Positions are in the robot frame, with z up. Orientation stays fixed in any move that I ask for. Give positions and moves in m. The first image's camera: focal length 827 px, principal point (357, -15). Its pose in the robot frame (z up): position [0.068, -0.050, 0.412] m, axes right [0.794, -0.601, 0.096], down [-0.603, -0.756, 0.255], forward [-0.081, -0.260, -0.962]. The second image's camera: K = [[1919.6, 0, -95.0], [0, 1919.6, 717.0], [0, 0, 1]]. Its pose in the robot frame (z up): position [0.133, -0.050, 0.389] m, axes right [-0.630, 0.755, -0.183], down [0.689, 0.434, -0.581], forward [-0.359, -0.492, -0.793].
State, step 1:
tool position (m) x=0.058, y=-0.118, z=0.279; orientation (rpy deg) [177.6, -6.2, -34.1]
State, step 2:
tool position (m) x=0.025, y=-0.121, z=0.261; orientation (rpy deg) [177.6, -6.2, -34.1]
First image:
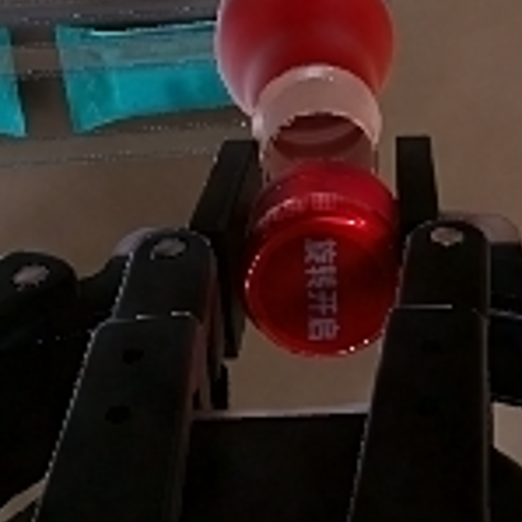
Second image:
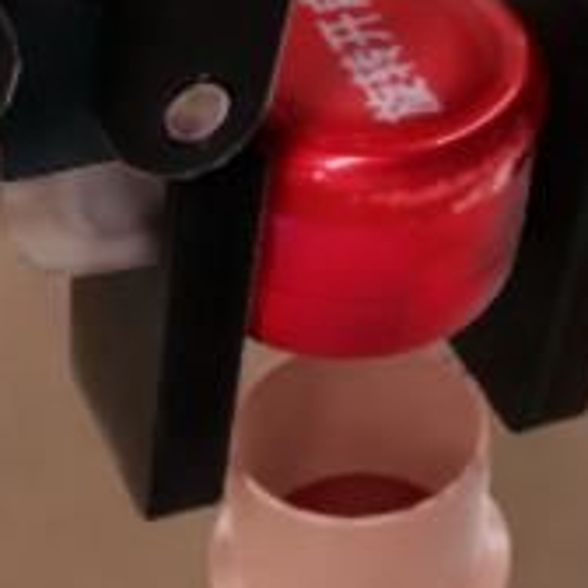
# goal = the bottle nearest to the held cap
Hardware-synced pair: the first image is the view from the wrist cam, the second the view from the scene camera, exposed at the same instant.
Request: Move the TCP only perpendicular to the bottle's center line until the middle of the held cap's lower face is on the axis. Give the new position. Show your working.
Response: Now at x=0.025, y=-0.121, z=0.261
Move by x=0.003, y=0.003, z=0.000
x: 0.025 + 0.003 = 0.028
y: -0.121 + 0.003 = -0.118
z: 0.261 + 0.000 = 0.261
So: x=0.028, y=-0.118, z=0.261

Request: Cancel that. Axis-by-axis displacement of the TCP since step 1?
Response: x=-0.033, y=-0.003, z=-0.018
